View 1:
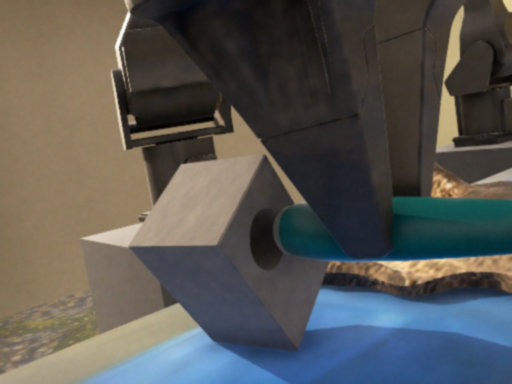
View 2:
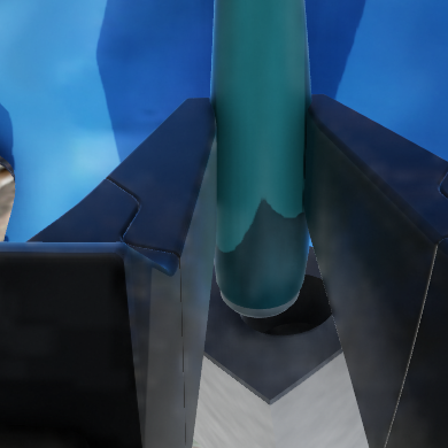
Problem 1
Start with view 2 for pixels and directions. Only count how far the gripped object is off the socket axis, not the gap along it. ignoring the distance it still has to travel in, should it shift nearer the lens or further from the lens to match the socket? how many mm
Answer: further from the lens, 1.4 mm
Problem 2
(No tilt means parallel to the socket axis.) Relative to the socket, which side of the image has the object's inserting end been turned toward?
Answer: Left
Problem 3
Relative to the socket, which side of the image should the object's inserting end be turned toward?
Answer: Right
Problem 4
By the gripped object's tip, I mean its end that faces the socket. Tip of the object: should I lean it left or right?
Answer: Right.
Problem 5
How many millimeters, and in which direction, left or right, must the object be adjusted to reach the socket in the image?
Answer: 4.8 mm, right
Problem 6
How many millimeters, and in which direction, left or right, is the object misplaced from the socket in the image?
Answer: 4.8 mm, left
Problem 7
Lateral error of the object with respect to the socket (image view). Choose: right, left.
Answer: Left
